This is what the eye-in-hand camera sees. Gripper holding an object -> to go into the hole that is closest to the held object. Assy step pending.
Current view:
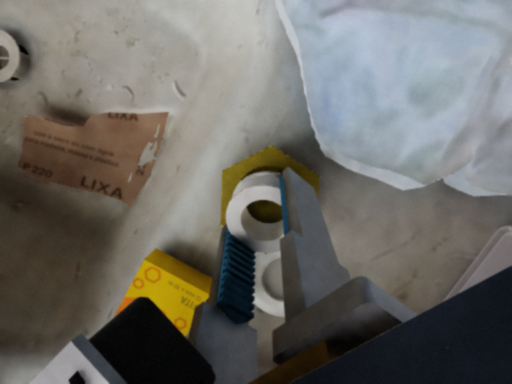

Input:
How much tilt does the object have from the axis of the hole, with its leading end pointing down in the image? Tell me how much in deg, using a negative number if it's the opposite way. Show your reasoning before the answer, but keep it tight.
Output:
Leading end at [267, 204]
10 mm back along its center line: [265, 214]
If it were straight, that would be at [267, 208]
The difference has a component of 6.9 px down in the image
At about 2.08 px/mm, that's 6.9 / 2.08 = 3.3 mm
Its tail end leans asin(3.3 / 10) = 19° that way, so its leading end points up in the image
=> -19
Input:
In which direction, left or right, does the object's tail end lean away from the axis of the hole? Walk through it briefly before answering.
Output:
Leading end at [267, 204]
10 mm back along its center line: [265, 214]
If it were straight, that would be at [267, 208]
The difference has a component of 2.0 px left
At about 2.12 px/mm, that's 2.0 / 2.12 = 0.9 mm
Its tail end leans asin(0.9 / 10) = 5° that way, so its leading end points right
=> left
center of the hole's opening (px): [269, 201]
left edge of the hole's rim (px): [233, 200]
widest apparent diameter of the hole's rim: 71 px
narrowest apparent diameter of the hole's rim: 69 px
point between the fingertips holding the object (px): [265, 209]
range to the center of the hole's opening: 17.2 cm
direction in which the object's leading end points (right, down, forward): [0.13, -0.45, 0.88]
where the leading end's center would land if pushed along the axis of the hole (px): [267, 201]
